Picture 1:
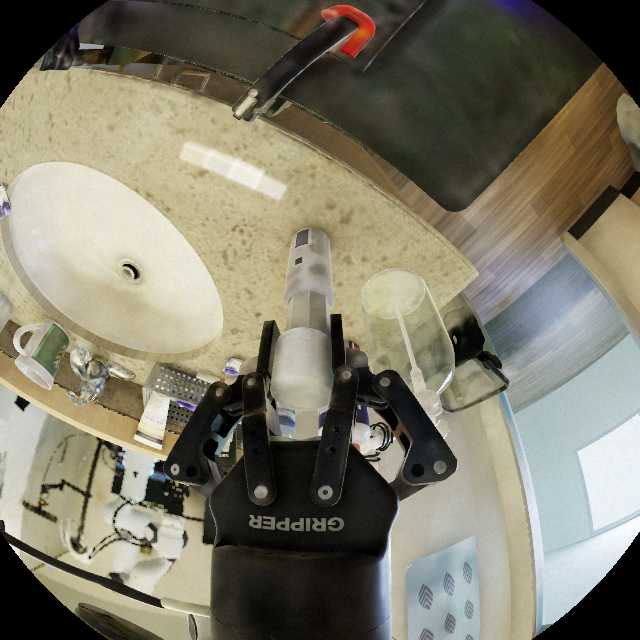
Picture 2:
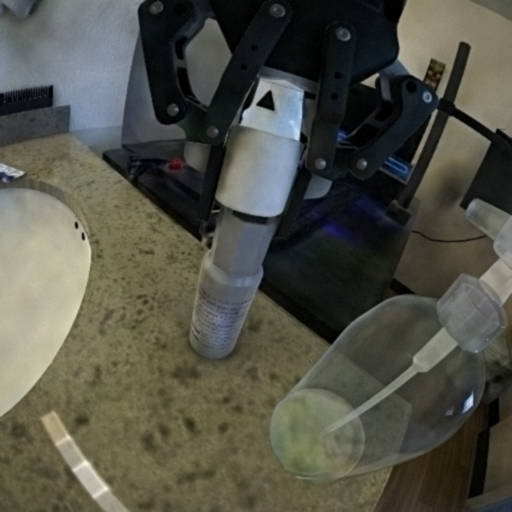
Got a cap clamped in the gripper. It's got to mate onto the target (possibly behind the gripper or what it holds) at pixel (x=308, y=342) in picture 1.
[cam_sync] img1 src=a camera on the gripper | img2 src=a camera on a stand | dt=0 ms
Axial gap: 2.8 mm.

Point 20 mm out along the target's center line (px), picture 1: (308, 370)
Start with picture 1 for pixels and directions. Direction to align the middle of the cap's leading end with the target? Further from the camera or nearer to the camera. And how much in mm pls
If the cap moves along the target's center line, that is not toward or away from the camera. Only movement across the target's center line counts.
0 mm
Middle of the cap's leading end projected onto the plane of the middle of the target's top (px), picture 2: (246, 208)
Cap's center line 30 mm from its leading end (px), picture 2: (263, 145)
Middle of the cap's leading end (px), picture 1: (304, 346)
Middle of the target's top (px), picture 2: (250, 209)
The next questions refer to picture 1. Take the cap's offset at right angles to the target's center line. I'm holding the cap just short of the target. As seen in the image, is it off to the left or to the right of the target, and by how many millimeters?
To the left, 2 mm
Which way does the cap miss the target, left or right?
left
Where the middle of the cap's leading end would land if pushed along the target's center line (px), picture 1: (305, 342)
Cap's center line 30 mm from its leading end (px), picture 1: (302, 386)
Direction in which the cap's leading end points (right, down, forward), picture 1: [0.01, -0.65, 0.76]
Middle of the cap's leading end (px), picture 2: (247, 203)
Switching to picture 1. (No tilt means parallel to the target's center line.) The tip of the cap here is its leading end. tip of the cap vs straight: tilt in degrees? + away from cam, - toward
+7°
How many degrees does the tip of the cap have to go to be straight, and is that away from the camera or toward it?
7°, toward the camera
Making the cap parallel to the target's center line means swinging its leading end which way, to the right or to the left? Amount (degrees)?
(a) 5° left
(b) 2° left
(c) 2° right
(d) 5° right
b
